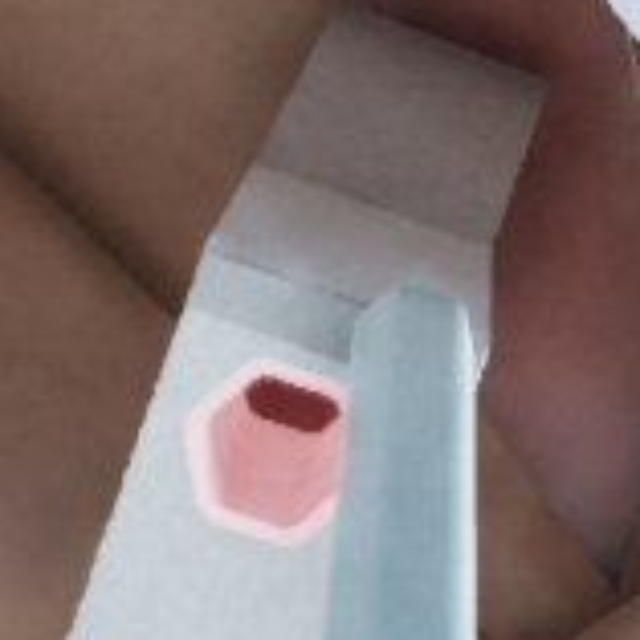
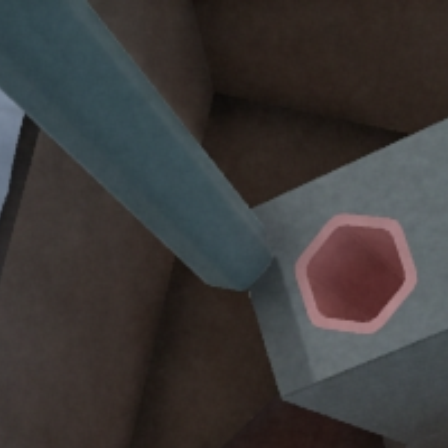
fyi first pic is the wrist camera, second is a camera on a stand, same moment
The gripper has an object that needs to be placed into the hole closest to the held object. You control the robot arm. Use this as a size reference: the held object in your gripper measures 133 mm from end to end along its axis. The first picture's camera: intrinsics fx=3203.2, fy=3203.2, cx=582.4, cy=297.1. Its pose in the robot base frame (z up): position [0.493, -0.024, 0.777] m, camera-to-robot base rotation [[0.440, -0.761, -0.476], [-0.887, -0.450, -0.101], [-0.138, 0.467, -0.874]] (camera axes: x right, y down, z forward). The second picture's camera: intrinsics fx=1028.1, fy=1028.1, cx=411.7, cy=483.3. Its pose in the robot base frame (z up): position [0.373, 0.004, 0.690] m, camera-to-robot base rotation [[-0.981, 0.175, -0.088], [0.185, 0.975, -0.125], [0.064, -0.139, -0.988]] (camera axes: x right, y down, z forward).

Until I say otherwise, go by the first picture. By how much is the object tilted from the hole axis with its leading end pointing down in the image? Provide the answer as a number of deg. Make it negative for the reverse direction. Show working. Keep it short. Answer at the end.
Leading end at [414, 338]
30 mm back along its center line: [406, 493]
If it were straight, that would be at [401, 426]
The difference has a component of 68.2 px down in the image
At about 15.81 px/mm, that's 68.2 / 15.81 = 4.3 mm
Its rear end leans asin(4.3 / 30) = 8° that way, so its leading end points up in the image
So: -8

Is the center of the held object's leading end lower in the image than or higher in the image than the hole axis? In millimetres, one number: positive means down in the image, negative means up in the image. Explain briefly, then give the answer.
Leading end at [414, 338], hole at [276, 452]
Gap along the axis ≈ 2.0 mm
Pushed straight in, it lands at [414, 333]
Its miss has a component of 118.0 px up in the image
Scale that way ≈ 13.68 px/mm
Offset = 118.0 / 13.68 = 8.6 mm
So: -8.6

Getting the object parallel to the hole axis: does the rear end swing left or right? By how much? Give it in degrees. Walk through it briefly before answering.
Leading end at [414, 338]
30 mm back along its center line: [406, 493]
If it were straight, that would be at [401, 426]
The difference has a component of 3.7 px right
At about 16.2 px/mm, that's 3.7 / 16.2 = 0.2 mm
Its rear end leans asin(0.2 / 30) = 0° that way
So: 0°
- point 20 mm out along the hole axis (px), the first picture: [255, 517]
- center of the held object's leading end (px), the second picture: [235, 255]
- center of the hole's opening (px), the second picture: [354, 273]
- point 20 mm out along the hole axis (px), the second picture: [277, 213]
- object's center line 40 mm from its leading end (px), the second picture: [39, 40]
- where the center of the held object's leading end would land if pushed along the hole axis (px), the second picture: [244, 260]

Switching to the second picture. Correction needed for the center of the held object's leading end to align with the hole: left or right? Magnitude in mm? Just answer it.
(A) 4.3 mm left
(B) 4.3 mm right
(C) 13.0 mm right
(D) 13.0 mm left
C
